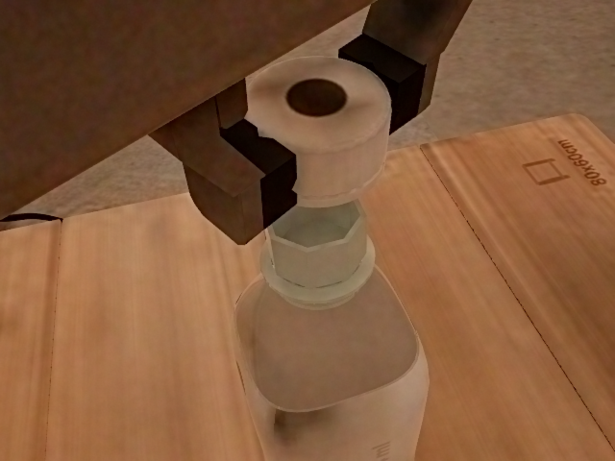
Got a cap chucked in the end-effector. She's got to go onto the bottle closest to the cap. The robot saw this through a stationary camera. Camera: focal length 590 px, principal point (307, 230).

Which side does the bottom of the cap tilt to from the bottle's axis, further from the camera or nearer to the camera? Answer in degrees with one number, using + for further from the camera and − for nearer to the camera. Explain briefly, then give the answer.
Bottom at (316, 158)
10 mm back along its center line: (316, 124)
If it were straight, that would be at (313, 122)
The difference has a component of 2.4 px nearer to the camera
At about 2.68 px/mm, that's 2.4 / 2.68 = 0.9 mm
Its rear end leans asin(0.9 / 10) = 5° that way, so its bottom points further from the camera
Answer: 5
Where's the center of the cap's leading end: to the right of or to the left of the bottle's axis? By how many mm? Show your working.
Bottom at (316, 158), bottle at (313, 213)
Gap along the axis ≈ 16.3 mm
Pushed straight on, it lands at (320, 209)
Its miss has a component of 7.4 px to the right
Scale that way ≈ 3.99 px/mm
Offset = 7.4 / 3.99 = 1.9 mm
Answer: 1.9 mm right
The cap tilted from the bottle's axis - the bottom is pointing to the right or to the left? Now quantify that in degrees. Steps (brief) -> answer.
Bottom at (316, 158)
10 mm back along its center line: (316, 124)
If it were straight, that would be at (313, 122)
The difference has a component of 2.4 px to the right
At about 4.57 px/mm, that's 2.4 / 4.57 = 0.5 mm
Its rear end leans asin(0.5 / 10) = 3° that way, so its bottom points to the left
Answer: 3° left
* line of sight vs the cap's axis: 47°
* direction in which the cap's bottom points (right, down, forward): [0.01, 0.64, 0.77]
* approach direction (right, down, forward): [0.07, 0.70, 0.71]
